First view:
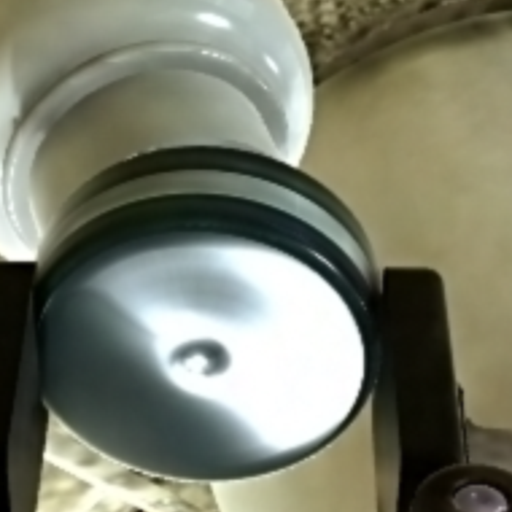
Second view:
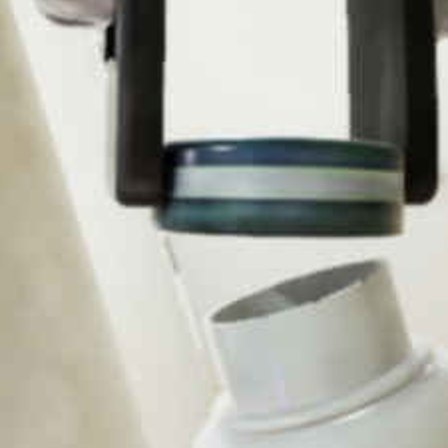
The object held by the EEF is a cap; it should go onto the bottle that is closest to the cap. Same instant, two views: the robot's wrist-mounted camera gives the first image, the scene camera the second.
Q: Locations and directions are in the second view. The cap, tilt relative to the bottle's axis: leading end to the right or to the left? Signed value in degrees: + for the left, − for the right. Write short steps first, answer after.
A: Leading end at [276, 232]
10 mm back along its center line: [278, 169]
If it were straight, that would be at [257, 172]
The difference has a component of 21.1 px to the right
At about 6.29 px/mm, that's 21.1 / 6.29 = 3.4 mm
Its rear end leans asin(3.4 / 10) = 20° that way, so its leading end points to the left
Final answer: +20
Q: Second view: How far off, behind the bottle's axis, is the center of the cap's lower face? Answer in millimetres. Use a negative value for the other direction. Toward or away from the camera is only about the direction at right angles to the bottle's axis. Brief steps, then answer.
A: The second view: leading end at [276, 232], bottle at [294, 291]
The first view: leading end at [206, 286], bottle at [179, 244]
Let g be the gap along the axis, d the offset away from the second view's camera, and s the offset to the right in the second view
s ≈ 0.1 mm
In the second view it looks 9.7 mm out along the axis: 0.99 g + 0.16 d = 9.7
In the first view it looks 0.9 mm across the axis (right is positive): -0.56 d - 0.83 s = 0.9
Solving: g = 10.1 mm, d = -1.8 mm
Final answer: -1.8
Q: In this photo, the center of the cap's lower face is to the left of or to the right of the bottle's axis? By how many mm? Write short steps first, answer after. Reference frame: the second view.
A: Leading end at [276, 232], bottle at [294, 291]
Gap along the axis ≈ 10.1 mm
Pushed straight on, it lands at [295, 292]
Its miss has a component of 0.5 px to the right
Scale that way ≈ 6.22 px/mm
Offset = 0.5 / 6.22 = 0.1 mm
Final answer: Right, 0.1 mm
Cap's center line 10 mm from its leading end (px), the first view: [201, 342]
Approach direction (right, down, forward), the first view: [-0.26, -0.67, 0.69]
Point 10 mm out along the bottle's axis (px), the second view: [276, 232]
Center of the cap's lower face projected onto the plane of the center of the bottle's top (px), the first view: [183, 232]
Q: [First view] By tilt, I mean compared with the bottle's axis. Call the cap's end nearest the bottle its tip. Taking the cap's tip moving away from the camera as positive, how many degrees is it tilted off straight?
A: 9°
